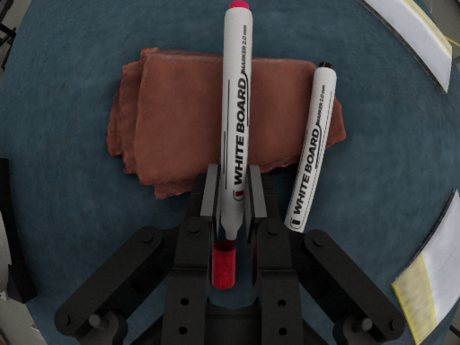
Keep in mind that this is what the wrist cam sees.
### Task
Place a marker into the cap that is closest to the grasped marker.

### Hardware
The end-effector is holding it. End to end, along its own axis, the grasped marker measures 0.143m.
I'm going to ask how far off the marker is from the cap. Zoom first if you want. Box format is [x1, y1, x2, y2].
[180, 190, 280, 290]
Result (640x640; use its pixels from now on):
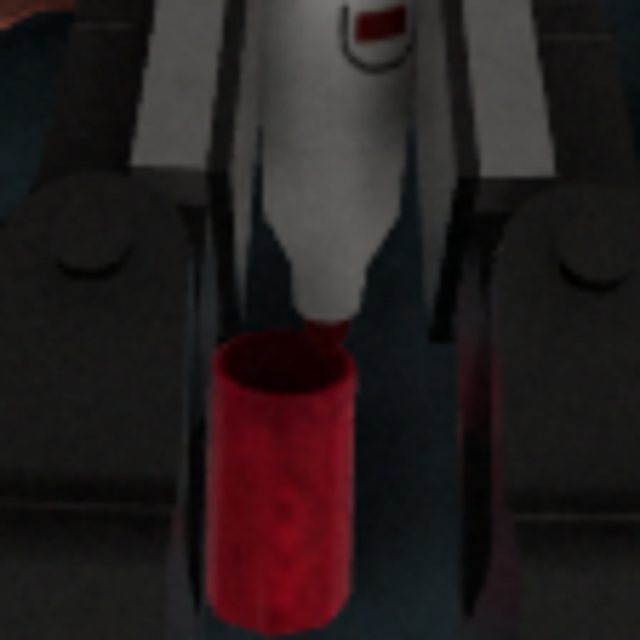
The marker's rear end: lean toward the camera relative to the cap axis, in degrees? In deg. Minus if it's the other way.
+7
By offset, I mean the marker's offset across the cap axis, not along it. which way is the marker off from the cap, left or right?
right
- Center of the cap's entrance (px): (283, 362)
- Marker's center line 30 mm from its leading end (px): (335, 81)
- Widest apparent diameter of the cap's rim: 127 px
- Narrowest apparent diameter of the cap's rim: 61 px
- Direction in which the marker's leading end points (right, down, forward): [-0.03, 0.96, 0.27]
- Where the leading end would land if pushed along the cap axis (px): (323, 378)
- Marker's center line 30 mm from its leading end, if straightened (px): (338, 67)
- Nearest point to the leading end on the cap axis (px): (284, 336)
